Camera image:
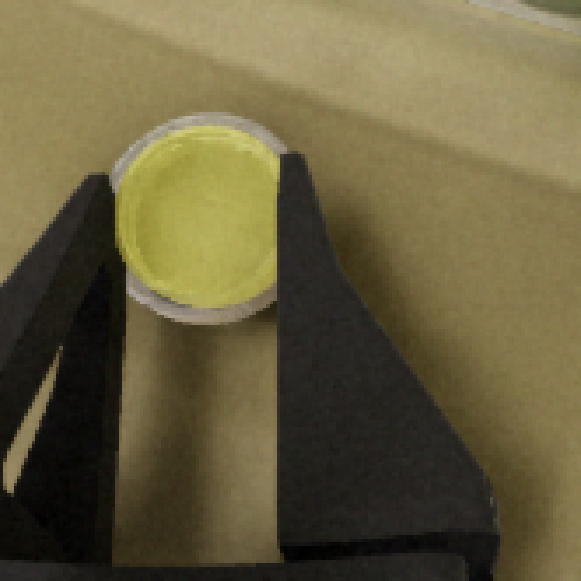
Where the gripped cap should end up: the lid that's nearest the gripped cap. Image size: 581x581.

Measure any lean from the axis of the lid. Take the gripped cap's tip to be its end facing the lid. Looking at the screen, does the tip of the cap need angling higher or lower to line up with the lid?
Lower
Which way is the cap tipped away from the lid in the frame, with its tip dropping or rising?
rising
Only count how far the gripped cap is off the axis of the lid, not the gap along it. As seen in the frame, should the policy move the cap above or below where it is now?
Above
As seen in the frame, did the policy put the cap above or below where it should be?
Below
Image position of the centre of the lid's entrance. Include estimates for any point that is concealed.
x=197, y=210
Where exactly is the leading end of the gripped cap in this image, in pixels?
x=214, y=224
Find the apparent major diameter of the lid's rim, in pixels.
204 px
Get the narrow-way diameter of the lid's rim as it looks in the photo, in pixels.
181 px
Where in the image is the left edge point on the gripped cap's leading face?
x=130, y=234
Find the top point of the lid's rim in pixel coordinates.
x=193, y=118
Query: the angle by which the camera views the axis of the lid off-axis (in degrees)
25°
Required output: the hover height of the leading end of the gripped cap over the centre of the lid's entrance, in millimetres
10 mm
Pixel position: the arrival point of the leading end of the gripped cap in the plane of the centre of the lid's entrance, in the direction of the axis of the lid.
x=230, y=241
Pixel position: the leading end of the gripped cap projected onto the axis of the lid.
x=180, y=193
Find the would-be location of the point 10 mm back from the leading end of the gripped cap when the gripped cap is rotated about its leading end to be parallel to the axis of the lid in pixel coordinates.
x=198, y=207
